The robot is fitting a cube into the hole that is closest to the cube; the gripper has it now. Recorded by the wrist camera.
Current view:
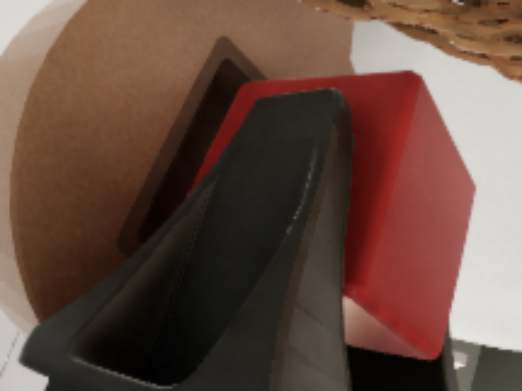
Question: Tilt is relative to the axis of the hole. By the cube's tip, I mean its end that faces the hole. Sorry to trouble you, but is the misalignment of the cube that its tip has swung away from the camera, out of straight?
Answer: No
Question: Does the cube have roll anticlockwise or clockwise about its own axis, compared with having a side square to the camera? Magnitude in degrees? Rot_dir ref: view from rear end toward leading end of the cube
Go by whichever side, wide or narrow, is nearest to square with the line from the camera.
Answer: Clockwise, 25°
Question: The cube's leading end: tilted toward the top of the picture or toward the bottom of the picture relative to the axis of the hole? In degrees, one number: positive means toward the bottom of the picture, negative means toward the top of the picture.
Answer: 1
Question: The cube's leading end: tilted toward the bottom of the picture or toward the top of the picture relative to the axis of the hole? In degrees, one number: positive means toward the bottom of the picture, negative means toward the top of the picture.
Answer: 1
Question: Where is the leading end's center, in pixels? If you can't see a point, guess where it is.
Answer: [255, 211]
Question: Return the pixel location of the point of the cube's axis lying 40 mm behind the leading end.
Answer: [395, 222]
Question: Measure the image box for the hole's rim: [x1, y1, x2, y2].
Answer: [134, 53, 327, 312]
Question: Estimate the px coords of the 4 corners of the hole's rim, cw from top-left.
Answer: [225, 53], [327, 156], [270, 312], [134, 239]
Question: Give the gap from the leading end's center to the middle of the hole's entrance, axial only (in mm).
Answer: 3.9 mm
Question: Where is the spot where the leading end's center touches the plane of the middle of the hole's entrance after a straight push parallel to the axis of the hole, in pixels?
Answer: [245, 209]
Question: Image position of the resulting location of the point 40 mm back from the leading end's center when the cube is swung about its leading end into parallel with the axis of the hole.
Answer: [389, 226]
